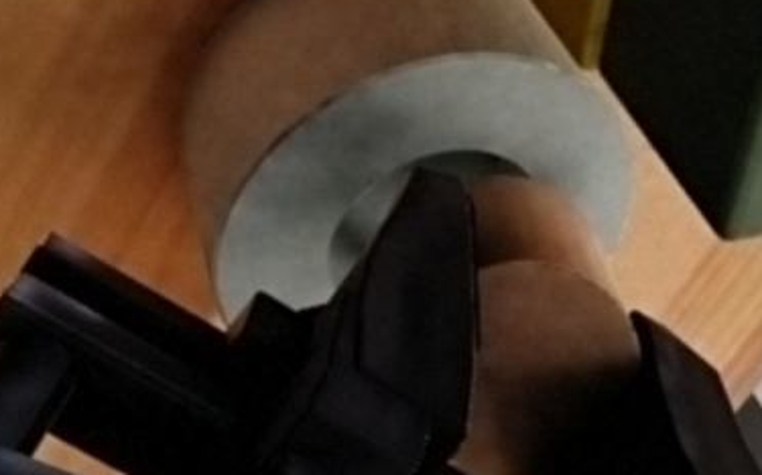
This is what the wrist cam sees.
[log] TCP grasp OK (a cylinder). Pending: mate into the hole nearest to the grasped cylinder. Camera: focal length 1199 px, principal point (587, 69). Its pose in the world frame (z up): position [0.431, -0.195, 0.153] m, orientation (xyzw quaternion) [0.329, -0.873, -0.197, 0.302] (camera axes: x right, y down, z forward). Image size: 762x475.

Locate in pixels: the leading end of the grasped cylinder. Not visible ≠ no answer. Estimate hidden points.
(498, 273)

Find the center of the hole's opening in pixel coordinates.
(438, 239)

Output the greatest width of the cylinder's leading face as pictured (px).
211 px

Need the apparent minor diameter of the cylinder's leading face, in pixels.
191 px

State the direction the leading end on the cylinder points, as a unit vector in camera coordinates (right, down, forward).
[-0.14, -0.25, 0.96]

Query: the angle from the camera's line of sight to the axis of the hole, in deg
45.6 deg

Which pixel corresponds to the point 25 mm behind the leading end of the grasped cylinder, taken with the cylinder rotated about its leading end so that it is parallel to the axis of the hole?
(570, 412)

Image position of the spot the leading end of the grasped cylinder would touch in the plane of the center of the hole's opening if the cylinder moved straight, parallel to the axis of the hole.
(475, 227)

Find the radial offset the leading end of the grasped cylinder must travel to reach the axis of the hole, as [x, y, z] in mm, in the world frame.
[3.4, 4.3, 0.0]

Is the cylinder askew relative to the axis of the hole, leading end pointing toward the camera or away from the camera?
away

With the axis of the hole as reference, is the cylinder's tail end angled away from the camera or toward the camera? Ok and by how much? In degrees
toward, 24.5 deg

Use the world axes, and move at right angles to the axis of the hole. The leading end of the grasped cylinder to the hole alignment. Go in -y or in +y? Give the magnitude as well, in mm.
+y, 4.3 mm

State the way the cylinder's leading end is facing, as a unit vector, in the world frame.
[-0.43, 0.06, -0.90]

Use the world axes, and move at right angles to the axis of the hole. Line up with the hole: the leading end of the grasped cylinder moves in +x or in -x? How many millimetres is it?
+x, 3.4 mm

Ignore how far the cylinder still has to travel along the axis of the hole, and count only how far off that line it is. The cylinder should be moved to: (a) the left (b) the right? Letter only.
a

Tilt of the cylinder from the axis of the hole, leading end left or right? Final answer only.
right

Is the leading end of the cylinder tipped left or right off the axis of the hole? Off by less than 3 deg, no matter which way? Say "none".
right

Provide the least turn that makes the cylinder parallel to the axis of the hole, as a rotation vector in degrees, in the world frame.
[-3, -25, 0]

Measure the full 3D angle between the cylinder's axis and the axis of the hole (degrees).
25.7 deg
